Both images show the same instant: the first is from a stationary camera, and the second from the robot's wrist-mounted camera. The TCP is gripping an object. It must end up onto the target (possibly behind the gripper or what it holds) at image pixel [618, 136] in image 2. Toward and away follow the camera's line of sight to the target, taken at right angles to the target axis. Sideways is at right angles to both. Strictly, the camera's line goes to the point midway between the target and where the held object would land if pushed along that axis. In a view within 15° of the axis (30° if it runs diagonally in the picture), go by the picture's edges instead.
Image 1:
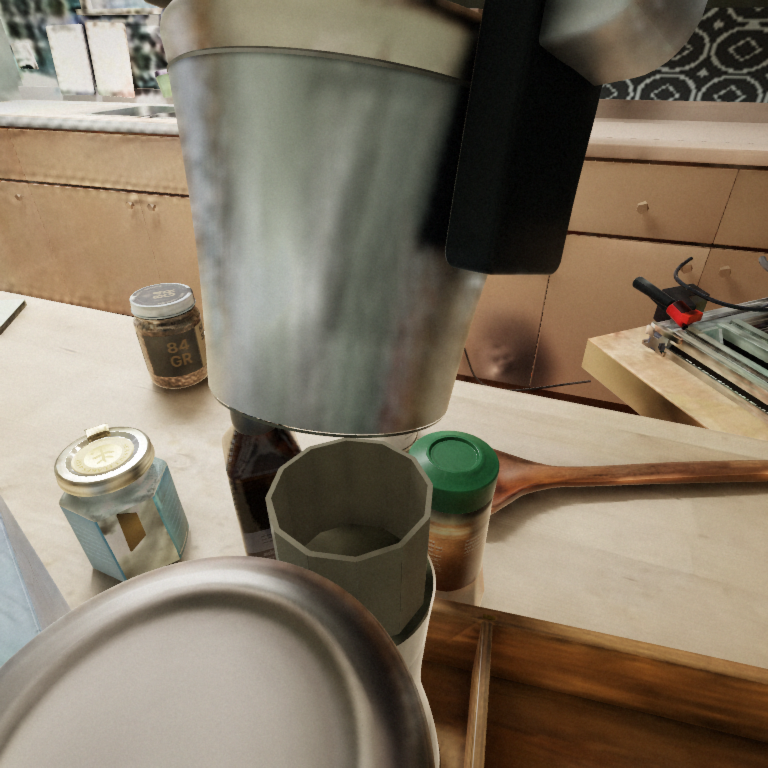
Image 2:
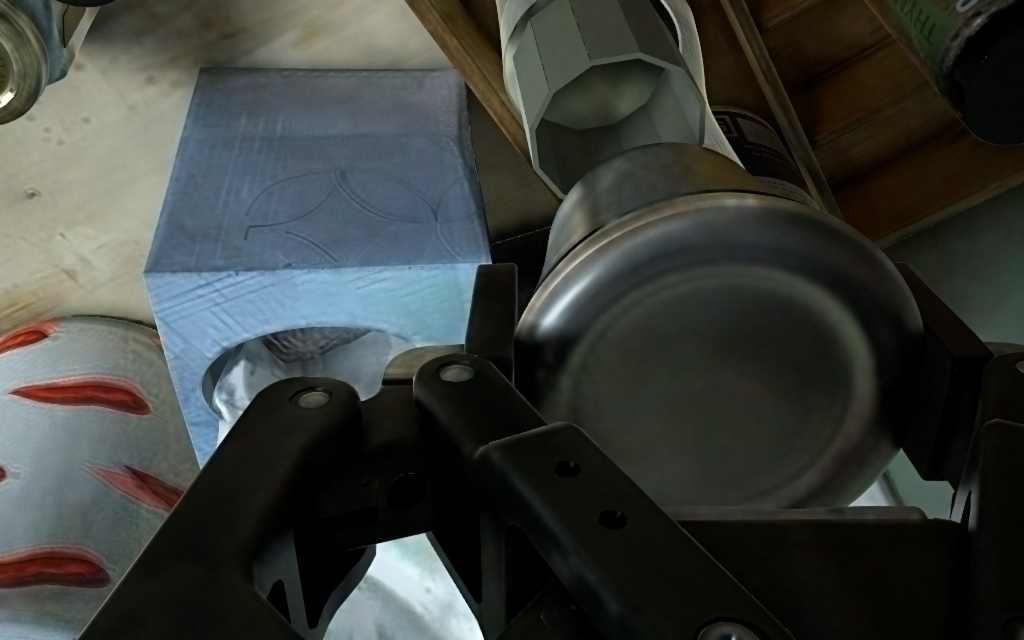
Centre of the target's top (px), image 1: (350, 491)
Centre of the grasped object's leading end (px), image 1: (330, 390)
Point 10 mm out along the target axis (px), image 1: (348, 462)
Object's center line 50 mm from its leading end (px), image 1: (359, 126)
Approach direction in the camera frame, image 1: [0.00, 0.83, 0.56]
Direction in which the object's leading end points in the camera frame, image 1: [-0.13, 0.95, 0.29]
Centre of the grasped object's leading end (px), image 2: (661, 252)
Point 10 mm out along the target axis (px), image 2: (626, 160)
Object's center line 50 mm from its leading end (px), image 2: (703, 367)
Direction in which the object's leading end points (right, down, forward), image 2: [0.01, -0.45, 0.90]
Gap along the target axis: 36 mm
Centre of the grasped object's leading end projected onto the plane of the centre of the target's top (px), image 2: (627, 158)
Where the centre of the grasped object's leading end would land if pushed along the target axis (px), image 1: (339, 510)
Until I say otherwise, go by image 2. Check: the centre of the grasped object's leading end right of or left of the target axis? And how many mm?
0 mm
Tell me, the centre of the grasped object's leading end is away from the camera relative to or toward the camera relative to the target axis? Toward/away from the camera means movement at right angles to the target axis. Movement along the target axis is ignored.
Away
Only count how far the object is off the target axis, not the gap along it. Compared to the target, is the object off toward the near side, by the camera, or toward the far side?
Toward the far side, 7 mm.
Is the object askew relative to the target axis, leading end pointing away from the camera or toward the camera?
Away
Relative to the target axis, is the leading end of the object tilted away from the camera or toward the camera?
Away
